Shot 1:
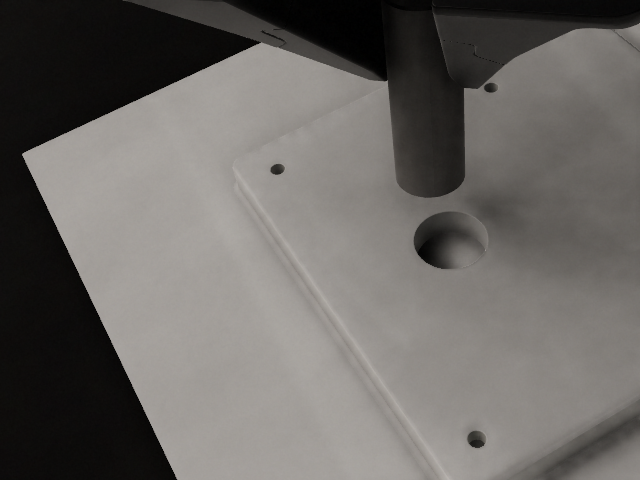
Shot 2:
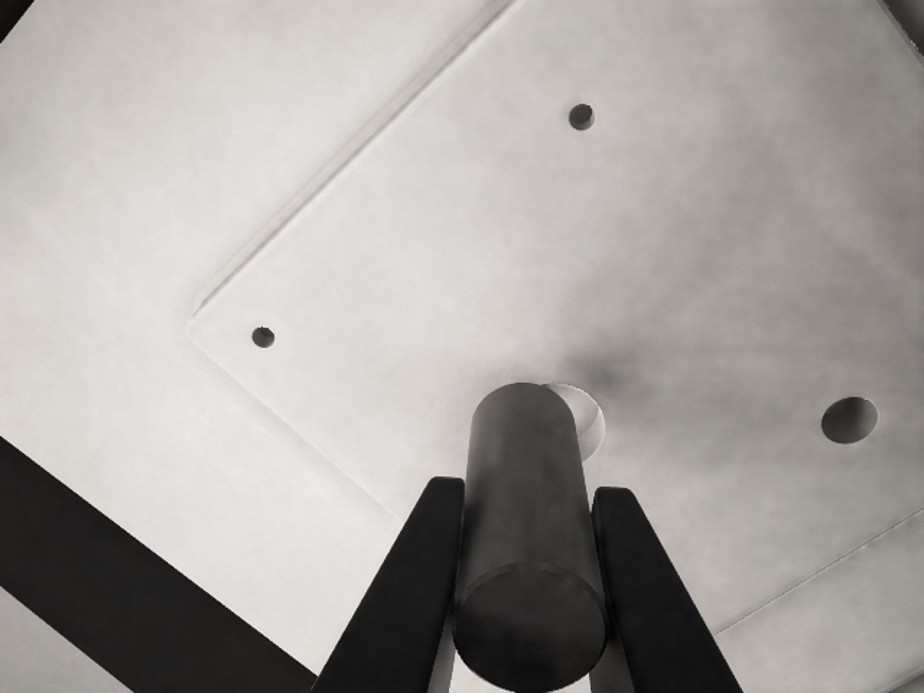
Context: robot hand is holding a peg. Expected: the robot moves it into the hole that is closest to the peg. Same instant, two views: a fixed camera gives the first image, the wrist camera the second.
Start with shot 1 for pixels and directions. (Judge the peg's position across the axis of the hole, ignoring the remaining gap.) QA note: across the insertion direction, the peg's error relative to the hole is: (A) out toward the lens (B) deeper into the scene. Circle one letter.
B

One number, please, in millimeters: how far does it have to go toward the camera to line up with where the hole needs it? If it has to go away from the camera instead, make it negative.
+8.7 mm

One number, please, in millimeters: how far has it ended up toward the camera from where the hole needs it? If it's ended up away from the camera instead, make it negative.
-8.7 mm

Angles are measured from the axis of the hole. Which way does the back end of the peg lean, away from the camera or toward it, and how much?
Away from the camera, 7 degrees.

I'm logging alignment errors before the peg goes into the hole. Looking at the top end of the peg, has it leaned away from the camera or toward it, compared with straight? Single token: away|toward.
away

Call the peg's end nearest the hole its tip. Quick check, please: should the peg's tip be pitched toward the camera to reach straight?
No

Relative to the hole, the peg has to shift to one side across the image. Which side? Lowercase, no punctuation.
right

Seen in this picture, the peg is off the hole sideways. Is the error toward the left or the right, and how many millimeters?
Toward the left, 3.8 mm
